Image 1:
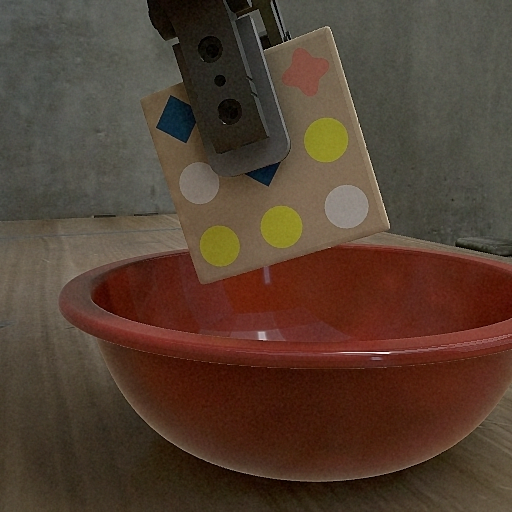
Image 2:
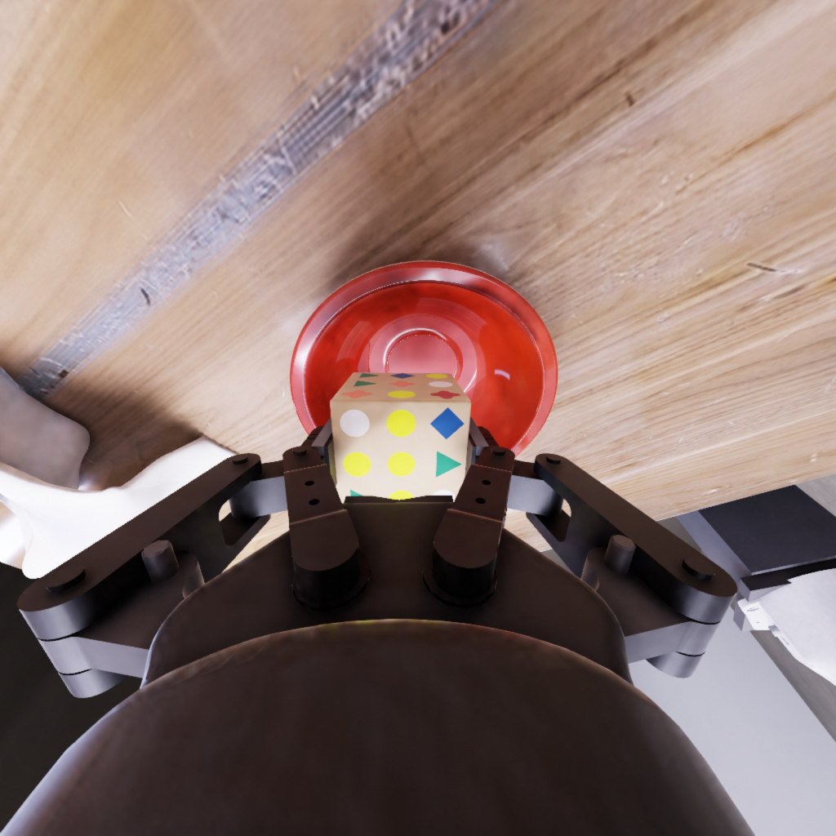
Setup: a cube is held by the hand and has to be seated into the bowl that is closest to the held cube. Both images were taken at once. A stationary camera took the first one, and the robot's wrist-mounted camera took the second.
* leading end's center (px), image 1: (303, 247)
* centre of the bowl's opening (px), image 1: (305, 275)
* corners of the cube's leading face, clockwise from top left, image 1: (199, 286), (242, 258), (386, 215), (391, 230)
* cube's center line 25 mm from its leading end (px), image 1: (280, 173)
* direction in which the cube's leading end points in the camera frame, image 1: [0.30, 0.95, 0.08]
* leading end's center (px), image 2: (402, 418)
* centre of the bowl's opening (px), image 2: (423, 406)
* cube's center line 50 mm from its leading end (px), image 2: (401, 457)
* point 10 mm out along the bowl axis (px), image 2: (424, 416)
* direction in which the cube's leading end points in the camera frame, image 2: [-0.04, -0.34, 0.94]
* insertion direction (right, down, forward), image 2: [-0.01, -0.61, 0.79]
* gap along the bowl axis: 12.0 mm
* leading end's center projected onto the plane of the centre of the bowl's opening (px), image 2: (403, 407)
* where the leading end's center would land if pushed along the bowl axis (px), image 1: (303, 283)
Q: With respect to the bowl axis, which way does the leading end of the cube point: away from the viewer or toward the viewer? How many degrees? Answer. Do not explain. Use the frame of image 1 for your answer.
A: toward, 3.5°
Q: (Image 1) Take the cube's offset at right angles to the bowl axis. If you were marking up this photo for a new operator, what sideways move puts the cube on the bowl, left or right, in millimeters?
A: Right, 0.7 mm
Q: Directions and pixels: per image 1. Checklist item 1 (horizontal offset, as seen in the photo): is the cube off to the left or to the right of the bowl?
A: Left
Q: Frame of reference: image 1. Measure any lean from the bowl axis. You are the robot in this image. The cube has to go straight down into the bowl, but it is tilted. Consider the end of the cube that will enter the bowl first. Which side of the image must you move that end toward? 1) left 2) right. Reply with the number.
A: 1
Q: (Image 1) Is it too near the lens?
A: Yes
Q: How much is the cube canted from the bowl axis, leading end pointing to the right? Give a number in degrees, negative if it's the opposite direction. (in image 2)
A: -1.6
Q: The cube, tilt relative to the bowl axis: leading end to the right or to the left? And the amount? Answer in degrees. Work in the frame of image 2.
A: left, 1.6°
